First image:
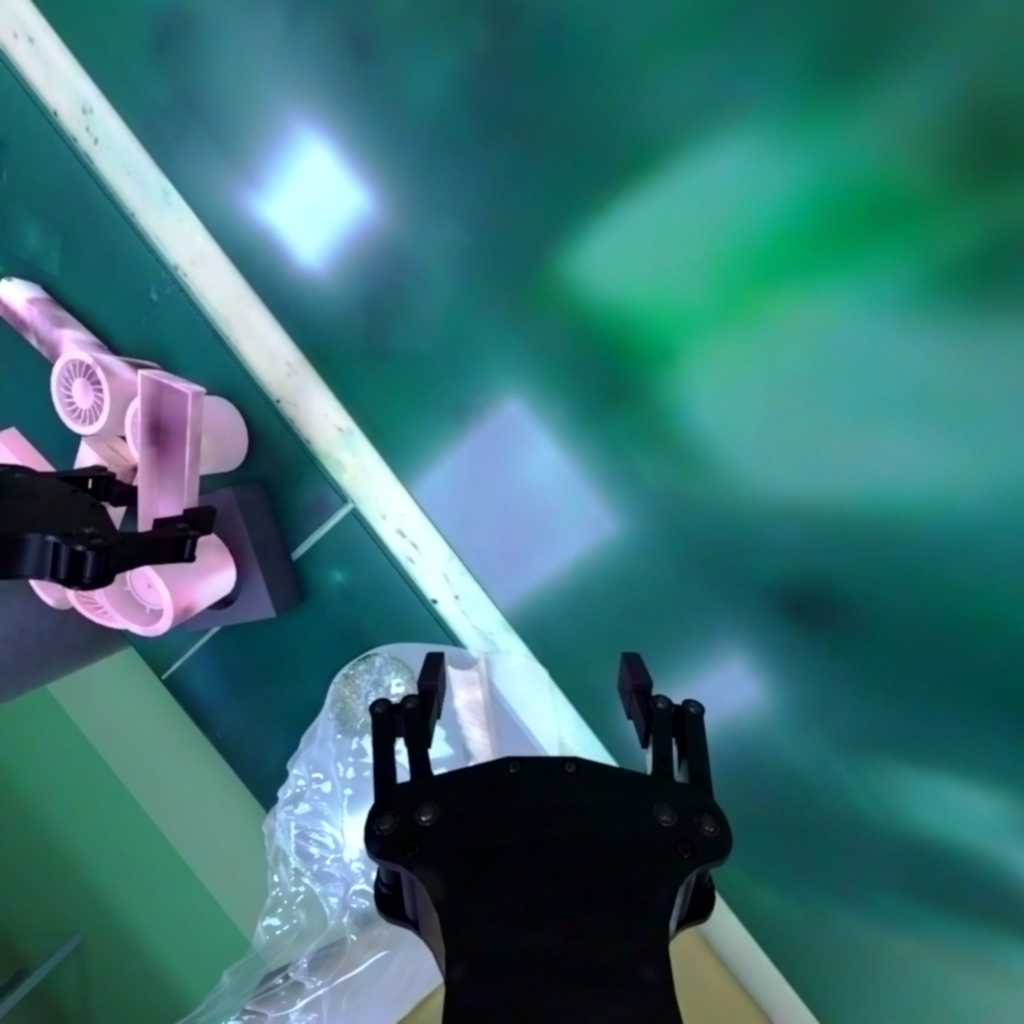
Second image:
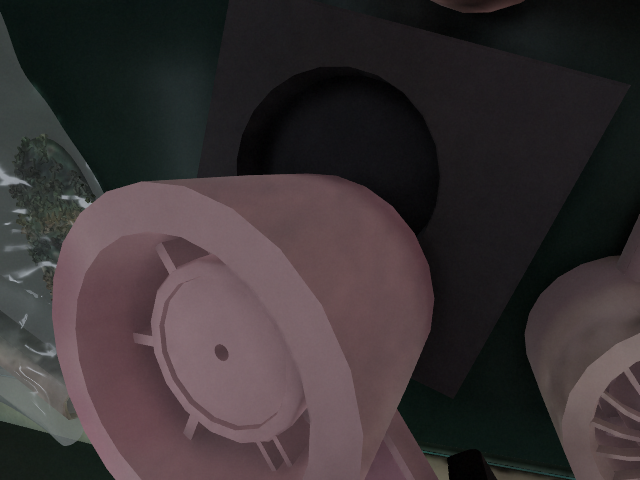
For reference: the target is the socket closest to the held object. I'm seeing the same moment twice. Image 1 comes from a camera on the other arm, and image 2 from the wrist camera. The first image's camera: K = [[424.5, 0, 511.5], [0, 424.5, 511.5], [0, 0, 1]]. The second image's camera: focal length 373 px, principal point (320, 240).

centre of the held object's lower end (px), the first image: (200, 561)
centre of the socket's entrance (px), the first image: (208, 572)
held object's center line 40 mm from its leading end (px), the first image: (144, 588)
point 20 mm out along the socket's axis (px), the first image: (183, 581)
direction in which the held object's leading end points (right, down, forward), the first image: [0.21, -0.31, 0.92]
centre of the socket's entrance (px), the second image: (328, 181)
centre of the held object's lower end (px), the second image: (316, 289)
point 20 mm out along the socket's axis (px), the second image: (302, 190)
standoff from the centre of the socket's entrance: 21.0 mm
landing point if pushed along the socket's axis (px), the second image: (340, 264)
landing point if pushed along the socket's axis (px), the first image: (225, 553)
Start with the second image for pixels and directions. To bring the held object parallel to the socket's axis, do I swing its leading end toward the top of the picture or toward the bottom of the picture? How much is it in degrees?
up, 3.1°
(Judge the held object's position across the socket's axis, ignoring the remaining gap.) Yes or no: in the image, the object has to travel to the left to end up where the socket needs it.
Yes
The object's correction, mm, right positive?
-4.0 mm
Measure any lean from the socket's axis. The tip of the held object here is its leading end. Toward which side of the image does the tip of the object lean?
Right
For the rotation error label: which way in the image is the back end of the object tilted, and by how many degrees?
Left, 6.6°
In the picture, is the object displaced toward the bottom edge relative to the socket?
Yes
